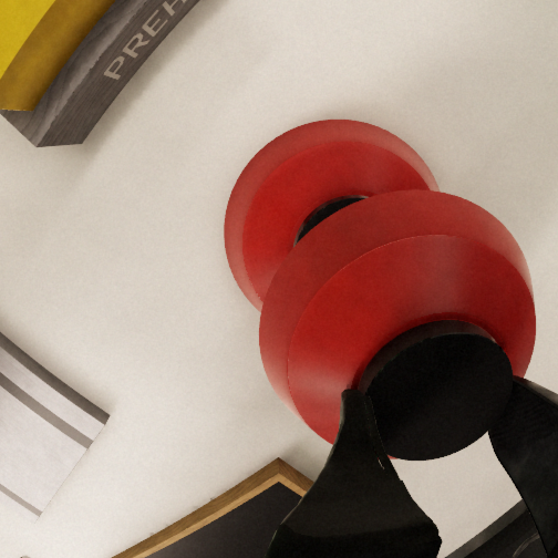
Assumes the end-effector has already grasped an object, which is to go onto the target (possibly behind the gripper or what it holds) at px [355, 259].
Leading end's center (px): [406, 336]
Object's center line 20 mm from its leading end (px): [421, 366]
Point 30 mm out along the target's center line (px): [374, 287]
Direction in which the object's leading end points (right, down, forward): [-0.01, -0.33, 0.94]
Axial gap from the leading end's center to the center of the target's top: 16.3 mm
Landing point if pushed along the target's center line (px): [394, 318]
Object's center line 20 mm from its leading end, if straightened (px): [424, 364]

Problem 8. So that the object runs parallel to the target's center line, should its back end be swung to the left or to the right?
Right

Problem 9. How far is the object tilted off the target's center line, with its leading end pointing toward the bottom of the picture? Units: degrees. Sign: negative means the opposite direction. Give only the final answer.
-2.1

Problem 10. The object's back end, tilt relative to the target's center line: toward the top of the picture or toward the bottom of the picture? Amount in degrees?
Down, 2.1 deg

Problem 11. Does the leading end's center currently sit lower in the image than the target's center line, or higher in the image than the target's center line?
Lower
